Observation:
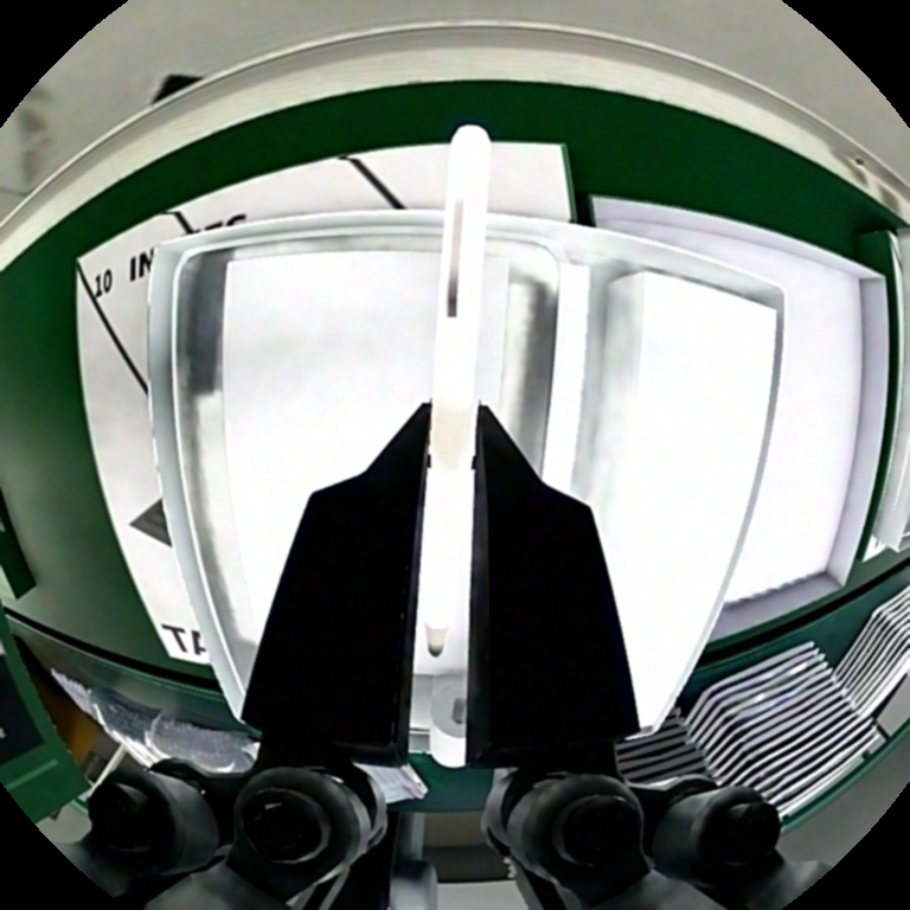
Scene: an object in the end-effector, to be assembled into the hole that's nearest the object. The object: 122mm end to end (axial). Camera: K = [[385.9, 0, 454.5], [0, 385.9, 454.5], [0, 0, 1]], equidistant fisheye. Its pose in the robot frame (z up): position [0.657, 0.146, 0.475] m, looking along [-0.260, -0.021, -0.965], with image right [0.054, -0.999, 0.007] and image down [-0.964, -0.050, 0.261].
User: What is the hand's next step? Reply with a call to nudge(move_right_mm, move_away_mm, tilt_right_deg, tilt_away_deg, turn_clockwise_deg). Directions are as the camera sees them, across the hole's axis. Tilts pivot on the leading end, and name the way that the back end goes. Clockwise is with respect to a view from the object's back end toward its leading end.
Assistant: nudge(9.4, -7.1, 0, -15, 0)

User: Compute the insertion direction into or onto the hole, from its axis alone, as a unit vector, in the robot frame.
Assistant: [-0.95, 0.00, -0.31]

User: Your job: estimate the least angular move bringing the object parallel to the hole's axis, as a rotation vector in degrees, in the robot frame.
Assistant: [0, -15, 1]

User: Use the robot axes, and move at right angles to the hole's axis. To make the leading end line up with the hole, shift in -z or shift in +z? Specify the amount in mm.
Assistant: 7.5 mm +z
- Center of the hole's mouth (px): (461, 710)
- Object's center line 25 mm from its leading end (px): (440, 582)
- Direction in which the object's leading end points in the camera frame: [-0.07, 0.95, 0.32]
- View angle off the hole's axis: 20 deg
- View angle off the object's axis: 42 deg
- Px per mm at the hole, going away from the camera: 2.8
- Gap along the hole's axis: 25.1 mm
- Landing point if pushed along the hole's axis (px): (434, 687)
